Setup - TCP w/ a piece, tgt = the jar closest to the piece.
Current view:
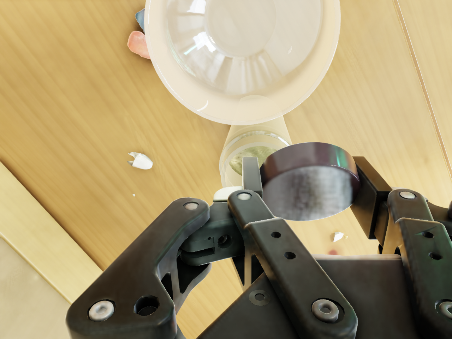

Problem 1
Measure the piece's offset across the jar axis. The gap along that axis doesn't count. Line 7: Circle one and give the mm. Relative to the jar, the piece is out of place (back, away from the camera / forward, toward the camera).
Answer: Forward, toward the camera, 3.2 mm

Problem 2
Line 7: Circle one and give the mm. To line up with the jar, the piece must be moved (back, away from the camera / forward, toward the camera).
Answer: Back, away from the camera, 3.2 mm

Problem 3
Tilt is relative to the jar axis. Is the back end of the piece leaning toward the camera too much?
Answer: No

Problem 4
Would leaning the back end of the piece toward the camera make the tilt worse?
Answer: No

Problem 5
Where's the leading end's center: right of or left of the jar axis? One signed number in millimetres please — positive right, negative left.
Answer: 21.4

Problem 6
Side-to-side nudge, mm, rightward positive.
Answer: -21.4 mm

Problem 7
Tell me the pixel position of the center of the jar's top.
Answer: (259, 177)

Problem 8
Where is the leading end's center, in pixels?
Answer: (304, 174)

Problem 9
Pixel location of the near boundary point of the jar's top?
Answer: (250, 142)

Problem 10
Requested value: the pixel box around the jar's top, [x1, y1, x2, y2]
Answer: [220, 141, 297, 210]

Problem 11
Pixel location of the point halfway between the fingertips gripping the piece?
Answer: (301, 174)

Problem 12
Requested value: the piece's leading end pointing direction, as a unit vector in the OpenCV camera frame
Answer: [0.02, -0.79, 0.62]

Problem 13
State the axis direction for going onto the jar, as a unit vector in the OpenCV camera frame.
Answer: [0.05, -0.44, 0.90]

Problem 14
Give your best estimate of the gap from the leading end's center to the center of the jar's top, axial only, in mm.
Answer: 12.1 mm

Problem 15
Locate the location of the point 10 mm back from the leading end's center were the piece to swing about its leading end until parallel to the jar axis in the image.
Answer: (308, 185)

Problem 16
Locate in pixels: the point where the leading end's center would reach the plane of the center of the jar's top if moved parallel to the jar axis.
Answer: (300, 163)

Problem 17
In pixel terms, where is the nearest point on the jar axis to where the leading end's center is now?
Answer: (260, 189)

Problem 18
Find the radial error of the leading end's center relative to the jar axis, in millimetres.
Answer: 21.6 mm
